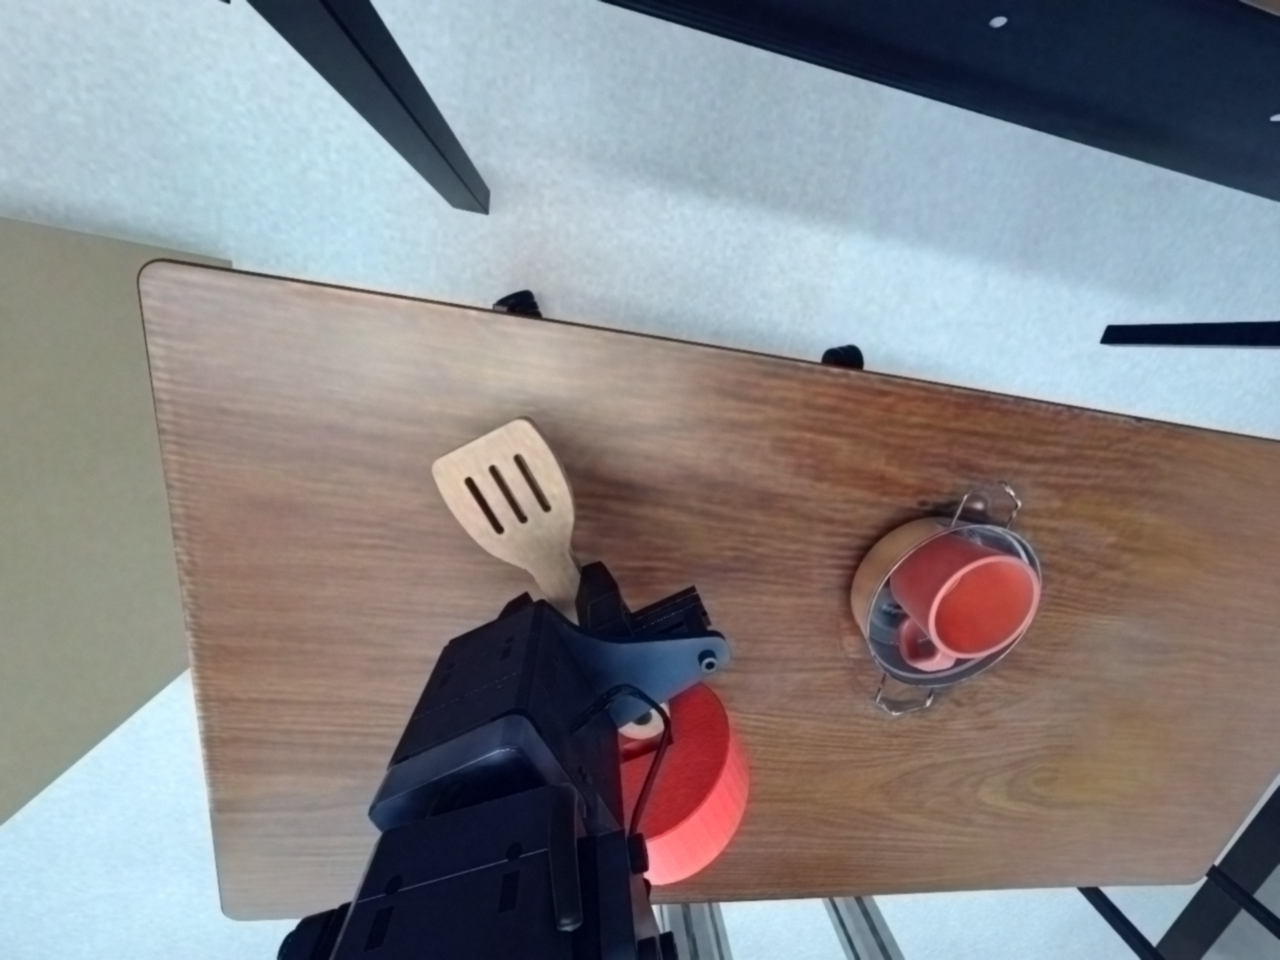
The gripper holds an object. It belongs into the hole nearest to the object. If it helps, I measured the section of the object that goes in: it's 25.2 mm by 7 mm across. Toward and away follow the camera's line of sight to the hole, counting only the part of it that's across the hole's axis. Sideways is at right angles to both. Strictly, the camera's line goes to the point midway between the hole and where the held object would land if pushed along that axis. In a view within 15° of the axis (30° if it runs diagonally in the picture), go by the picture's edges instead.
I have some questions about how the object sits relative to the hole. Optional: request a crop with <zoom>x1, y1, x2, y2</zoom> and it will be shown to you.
<zoom>610, 650, 760, 800</zoom>
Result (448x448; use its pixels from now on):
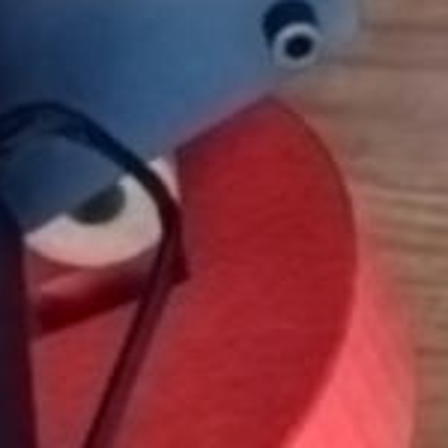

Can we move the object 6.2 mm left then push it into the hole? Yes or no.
Yes. It's already straight, so go ahead.

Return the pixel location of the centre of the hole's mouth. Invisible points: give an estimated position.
(105, 285)

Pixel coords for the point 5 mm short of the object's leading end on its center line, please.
(114, 218)

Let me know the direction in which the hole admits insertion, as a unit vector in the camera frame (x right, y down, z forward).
[0.39, 0.86, 0.32]

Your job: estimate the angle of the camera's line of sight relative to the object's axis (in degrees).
45°

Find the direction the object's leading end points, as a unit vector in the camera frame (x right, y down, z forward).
[0.41, 0.85, 0.32]

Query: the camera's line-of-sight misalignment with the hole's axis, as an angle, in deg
44°

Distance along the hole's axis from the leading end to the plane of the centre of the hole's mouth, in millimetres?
4.7 mm

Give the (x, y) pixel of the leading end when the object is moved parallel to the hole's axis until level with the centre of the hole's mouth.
(138, 260)

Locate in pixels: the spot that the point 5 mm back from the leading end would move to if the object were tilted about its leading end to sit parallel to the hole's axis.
(114, 218)
